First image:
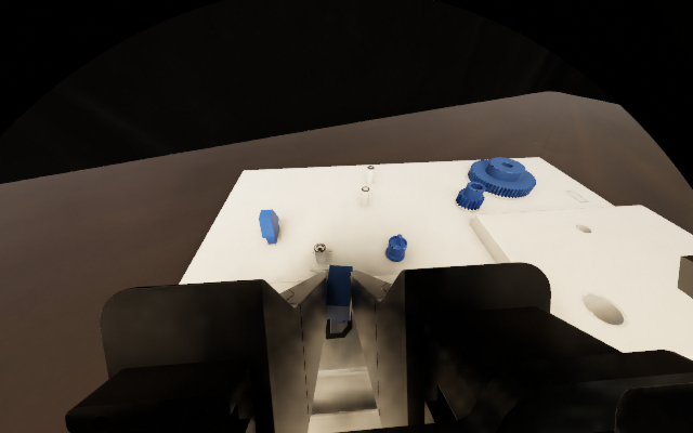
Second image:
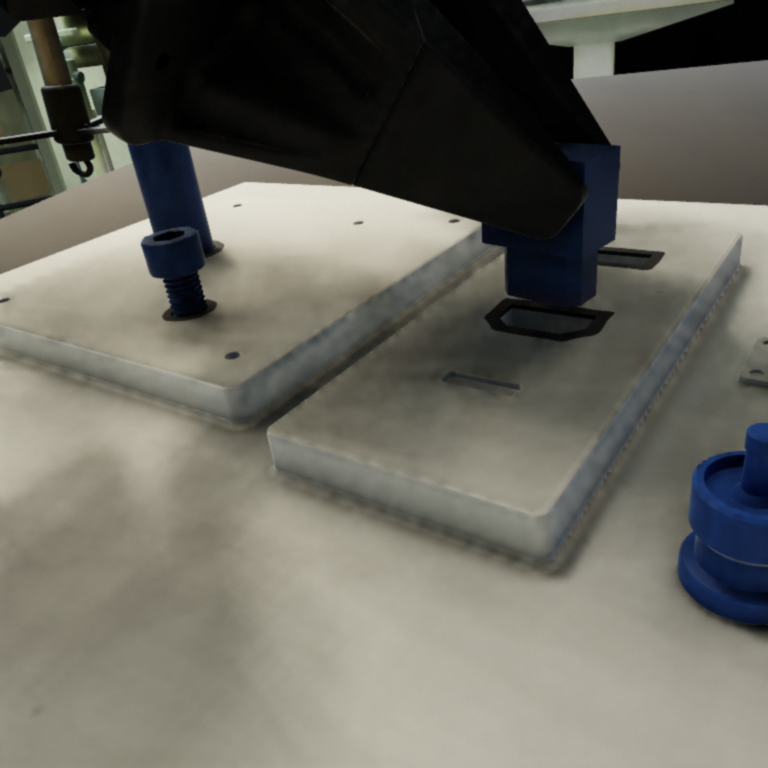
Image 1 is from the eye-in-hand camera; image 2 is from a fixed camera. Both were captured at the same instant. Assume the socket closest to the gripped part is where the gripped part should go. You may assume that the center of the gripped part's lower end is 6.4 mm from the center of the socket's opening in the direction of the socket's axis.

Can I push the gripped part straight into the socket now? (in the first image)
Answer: Not yet. Move the gripped part 2 mm left and 2 mm towards the camera. Then push it straight in.
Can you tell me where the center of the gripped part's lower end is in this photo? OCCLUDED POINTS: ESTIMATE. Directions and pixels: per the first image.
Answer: (341, 308)
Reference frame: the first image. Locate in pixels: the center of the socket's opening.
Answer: (338, 315)
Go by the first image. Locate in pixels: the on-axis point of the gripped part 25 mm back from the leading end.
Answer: (339, 286)
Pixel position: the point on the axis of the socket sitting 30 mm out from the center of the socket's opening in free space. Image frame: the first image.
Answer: (336, 291)
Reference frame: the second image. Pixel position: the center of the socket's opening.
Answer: (543, 319)
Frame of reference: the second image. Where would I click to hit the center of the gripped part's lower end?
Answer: (546, 294)
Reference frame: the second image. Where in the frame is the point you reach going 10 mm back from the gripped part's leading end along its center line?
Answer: (547, 243)
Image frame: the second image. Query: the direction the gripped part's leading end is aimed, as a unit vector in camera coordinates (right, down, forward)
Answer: [0.11, 0.87, 0.49]
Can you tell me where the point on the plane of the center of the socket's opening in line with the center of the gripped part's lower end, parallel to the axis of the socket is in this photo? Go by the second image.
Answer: (547, 324)
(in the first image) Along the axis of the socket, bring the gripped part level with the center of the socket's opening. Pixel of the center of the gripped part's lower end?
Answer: (341, 312)
